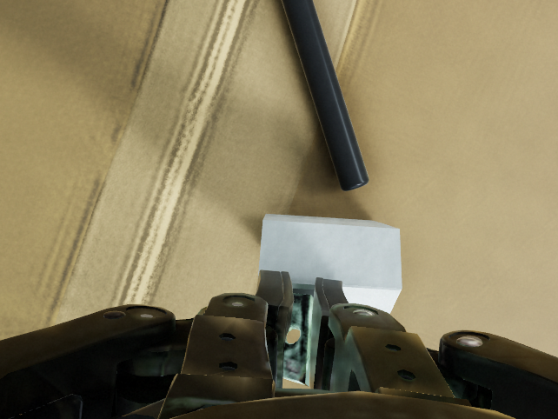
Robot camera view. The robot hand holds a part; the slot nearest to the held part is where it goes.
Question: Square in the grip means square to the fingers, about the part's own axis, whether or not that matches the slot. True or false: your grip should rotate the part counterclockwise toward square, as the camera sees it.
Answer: False
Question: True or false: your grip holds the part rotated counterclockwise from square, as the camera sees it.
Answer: True
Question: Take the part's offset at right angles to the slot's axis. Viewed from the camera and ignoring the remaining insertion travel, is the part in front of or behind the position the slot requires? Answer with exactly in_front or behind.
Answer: in_front
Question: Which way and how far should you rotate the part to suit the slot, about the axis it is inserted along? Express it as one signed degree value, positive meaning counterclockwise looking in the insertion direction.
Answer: -20.3°
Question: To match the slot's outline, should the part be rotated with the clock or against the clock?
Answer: with
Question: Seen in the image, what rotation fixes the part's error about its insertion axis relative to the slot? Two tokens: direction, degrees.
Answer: clockwise 20.3
